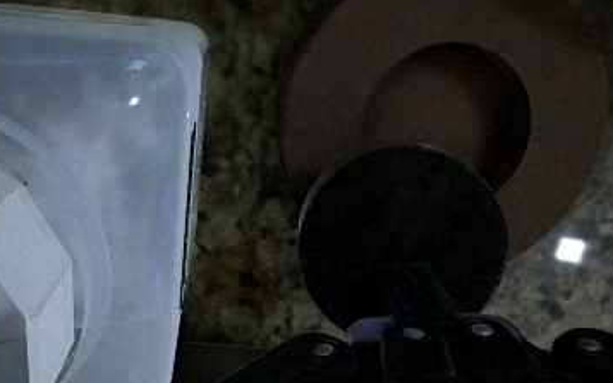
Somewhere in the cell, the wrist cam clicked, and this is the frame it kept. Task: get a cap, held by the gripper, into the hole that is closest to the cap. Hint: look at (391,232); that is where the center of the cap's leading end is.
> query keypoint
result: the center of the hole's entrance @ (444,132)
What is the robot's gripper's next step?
Tilt the cap's rear end 6.4° right and 6.4° toward the bottom of the picture, pivoting on its leading end. Shift the cap 21.5 mm right and 25.0 mm toward the top of the picture. Then guide it straight in.
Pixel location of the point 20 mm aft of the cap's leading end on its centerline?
(401,250)
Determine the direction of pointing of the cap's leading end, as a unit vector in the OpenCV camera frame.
[0.08, -0.23, 0.97]
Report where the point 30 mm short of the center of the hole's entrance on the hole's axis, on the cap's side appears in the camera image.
(479,153)
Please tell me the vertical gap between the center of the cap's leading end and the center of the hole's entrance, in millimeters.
24.7 mm
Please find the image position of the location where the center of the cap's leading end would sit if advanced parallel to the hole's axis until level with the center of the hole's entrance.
(373,207)
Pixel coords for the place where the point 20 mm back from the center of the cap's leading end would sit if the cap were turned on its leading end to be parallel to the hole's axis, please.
(409,258)
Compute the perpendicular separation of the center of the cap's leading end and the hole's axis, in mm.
33.0 mm
